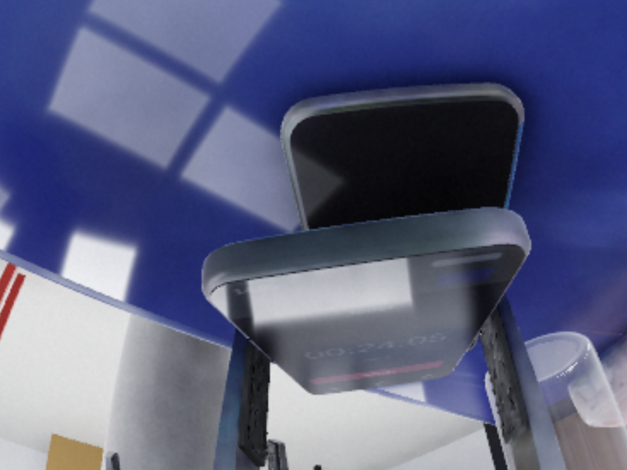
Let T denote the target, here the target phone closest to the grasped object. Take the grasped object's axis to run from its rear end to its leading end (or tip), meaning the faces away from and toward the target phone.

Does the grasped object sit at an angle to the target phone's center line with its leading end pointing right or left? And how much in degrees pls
Right, 2°

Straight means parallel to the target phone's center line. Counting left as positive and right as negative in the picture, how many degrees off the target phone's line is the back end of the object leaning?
2°

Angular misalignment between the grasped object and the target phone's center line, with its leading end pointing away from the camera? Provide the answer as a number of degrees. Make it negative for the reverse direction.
-16

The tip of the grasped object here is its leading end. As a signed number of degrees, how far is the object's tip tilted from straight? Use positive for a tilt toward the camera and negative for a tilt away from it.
+16°

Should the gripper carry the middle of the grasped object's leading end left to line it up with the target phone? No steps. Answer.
No

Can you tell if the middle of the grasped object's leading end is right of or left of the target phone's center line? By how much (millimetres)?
Left, 18 mm

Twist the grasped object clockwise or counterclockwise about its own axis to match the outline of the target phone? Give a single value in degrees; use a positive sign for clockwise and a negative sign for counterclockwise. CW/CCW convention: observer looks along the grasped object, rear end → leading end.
1

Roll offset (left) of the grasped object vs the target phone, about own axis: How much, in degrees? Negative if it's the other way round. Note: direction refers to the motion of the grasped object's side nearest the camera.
1

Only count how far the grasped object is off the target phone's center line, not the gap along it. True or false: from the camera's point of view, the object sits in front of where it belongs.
True

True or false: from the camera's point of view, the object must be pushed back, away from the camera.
True

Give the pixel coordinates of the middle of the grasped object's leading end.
(373, 328)

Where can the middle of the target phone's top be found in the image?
(409, 272)

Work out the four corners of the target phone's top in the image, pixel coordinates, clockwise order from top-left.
(276, 115), (529, 94), (474, 353), (339, 373)

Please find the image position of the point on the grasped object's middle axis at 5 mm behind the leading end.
(375, 340)

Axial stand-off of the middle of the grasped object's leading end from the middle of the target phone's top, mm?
29 mm

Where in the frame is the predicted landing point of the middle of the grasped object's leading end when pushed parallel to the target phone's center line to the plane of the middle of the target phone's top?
(364, 270)

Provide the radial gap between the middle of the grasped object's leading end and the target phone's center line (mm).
20 mm

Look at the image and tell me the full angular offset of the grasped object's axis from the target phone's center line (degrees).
16°
